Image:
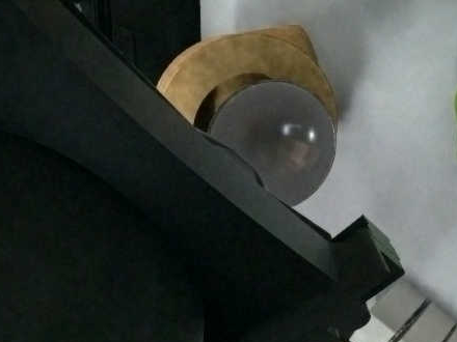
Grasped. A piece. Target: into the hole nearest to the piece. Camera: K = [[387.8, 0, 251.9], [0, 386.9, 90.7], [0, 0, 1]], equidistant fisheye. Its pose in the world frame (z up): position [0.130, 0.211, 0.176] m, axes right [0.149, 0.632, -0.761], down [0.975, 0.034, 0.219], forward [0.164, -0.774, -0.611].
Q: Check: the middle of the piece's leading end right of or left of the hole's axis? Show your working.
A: Leading end at (257, 136), hole at (252, 131)
Gap along the axis ≈ 0.6 mm
Pushed straight in, it lands at (257, 135)
Its miss has a component of 4.7 px right
Scale that way ≈ 2.18 px/mm
Offset = 4.7 / 2.18 = 2.2 mm
=> right
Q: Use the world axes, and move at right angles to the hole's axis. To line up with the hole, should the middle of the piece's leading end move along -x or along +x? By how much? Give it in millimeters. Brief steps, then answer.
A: Move right ≈ -2.2 mm, along [0.16, 0.37, -0.91]
Move down in the image ≈ -2.0 mm, along [0.99, -0.06, 0.14]
x: -2.2 × 0.16 + -2.0 × 0.99 = -2.3 mm
=> 2.3 mm -x
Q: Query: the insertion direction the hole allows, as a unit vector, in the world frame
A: [0.00, -0.93, -0.38]
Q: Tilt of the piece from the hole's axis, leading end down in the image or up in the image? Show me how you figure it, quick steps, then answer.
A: Leading end at (257, 136)
20 mm back along its center line: (269, 144)
If it were straight, that would be at (273, 147)
The difference has a component of 2.8 px up in the image
At about 2.46 px/mm, that's 2.8 / 2.46 = 1.1 mm
Its tail end leans asin(1.1 / 20) = 3° that way, so its leading end points down in the image
=> down
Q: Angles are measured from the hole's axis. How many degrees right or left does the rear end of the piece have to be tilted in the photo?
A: 4° right.
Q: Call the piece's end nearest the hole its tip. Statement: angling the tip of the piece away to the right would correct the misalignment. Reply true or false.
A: false
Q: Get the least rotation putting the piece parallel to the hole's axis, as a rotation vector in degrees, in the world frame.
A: [-4, 1, -4]
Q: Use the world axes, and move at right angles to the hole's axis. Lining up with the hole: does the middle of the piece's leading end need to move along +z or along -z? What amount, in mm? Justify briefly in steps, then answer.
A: Move right ≈ -2.2 mm, along [0.16, 0.37, -0.91]
Move down in the image ≈ -2.0 mm, along [0.99, -0.06, 0.14]
z: -2.2 × -0.91 + -2.0 × 0.14 = 1.7 mm
=> 1.7 mm +z
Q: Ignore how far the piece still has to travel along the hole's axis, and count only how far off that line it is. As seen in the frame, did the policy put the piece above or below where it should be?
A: Below
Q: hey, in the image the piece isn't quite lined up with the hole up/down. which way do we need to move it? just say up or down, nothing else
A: up
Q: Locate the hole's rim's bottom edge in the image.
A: (252, 188)
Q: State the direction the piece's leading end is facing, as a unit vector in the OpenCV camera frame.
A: [-0.23, -0.06, 0.97]
